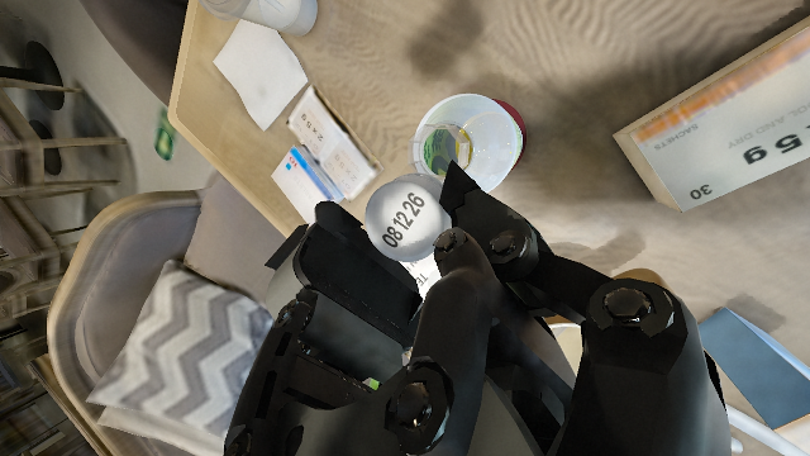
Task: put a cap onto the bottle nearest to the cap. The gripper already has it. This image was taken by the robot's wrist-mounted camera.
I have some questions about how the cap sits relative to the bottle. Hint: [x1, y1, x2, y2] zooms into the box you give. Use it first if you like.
[280, 110, 520, 350]
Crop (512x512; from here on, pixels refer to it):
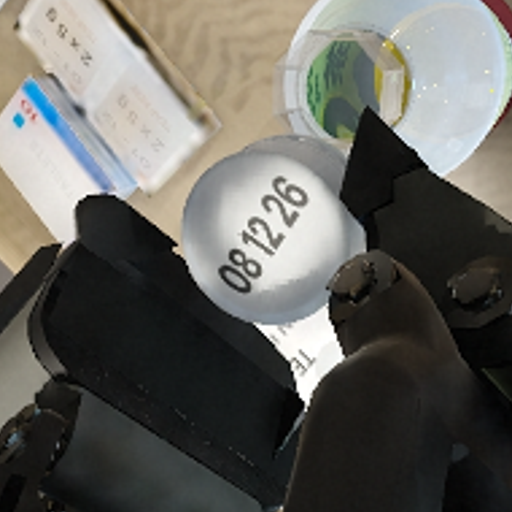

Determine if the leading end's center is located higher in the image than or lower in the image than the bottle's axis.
Lower

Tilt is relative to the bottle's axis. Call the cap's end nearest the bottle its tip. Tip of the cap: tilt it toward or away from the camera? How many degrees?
Toward, 3.4°

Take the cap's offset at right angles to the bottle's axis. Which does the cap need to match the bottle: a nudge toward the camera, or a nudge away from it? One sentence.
It needs a nudge toward the camera.

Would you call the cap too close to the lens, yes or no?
No

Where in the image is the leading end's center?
(294, 215)

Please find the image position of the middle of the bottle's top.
(328, 93)

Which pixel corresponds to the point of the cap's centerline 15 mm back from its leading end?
(269, 234)

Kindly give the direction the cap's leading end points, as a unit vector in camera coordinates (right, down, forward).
[0.33, -0.27, 0.90]

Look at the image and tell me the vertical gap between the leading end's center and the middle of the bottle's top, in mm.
15.6

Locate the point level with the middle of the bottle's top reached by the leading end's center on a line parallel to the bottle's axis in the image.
(319, 199)

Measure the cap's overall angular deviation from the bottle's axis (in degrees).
3.4
